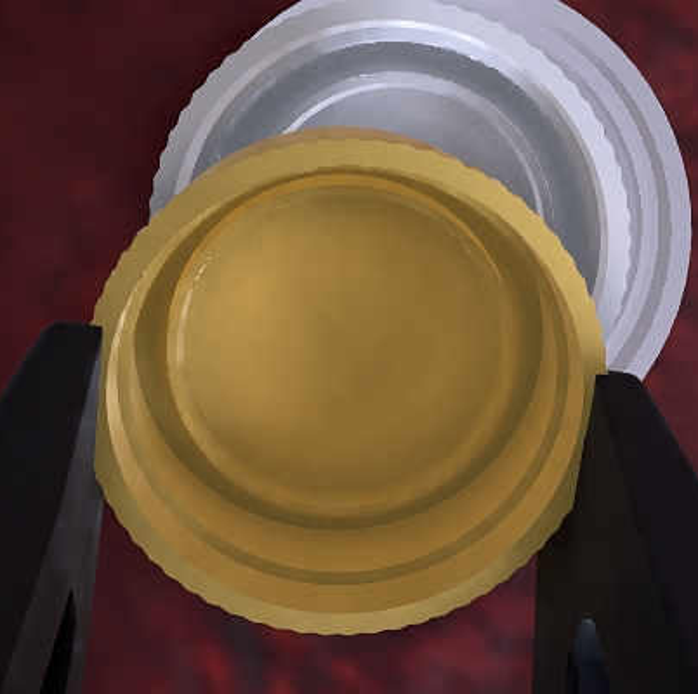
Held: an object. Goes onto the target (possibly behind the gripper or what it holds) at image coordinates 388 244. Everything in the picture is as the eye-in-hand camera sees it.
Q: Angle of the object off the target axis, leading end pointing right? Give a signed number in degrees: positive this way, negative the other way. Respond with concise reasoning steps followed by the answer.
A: Leading end at (341, 338)
10 mm back along its center line: (348, 385)
If it were straight, that would be at (327, 363)
The difference has a component of 20.4 px right
At about 15.99 px/mm, that's 20.4 / 15.99 = 1.3 mm
Its back end leans asin(1.3 / 10) = 7° that way, so its leading end points left
Final answer: -7

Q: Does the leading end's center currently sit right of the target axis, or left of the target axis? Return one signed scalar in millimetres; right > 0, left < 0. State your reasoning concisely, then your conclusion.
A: Leading end at (341, 338), target at (388, 244)
Gap along the axis ≈ 4.2 mm
Pushed straight on, it lands at (346, 328)
Its miss has a component of 42.8 px left
Scale that way ≈ 13.8 px/mm
Offset = 42.8 / 13.8 = 3.1 mm
Final answer: -3.1

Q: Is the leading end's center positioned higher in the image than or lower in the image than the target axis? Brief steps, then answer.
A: Leading end at (341, 338), target at (388, 244)
Gap along the axis ≈ 4.2 mm
Pushed straight on, it lands at (346, 328)
Its miss has a component of 84.3 px down in the image
Scale that way ≈ 13.7 px/mm
Offset = 84.3 / 13.7 = 6.2 mm
Final answer: Lower

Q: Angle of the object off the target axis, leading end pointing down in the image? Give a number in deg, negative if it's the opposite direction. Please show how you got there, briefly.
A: Leading end at (341, 338)
10 mm back along its center line: (348, 385)
If it were straight, that would be at (327, 363)
The difference has a component of 22.0 px down in the image
At about 15.7 px/mm, that's 22.0 / 15.7 = 1.4 mm
Its back end leans asin(1.4 / 10) = 8° that way, so its leading end points up in the image
Final answer: -8

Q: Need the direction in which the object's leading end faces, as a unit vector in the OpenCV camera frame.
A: [-0.12, -0.30, 0.95]
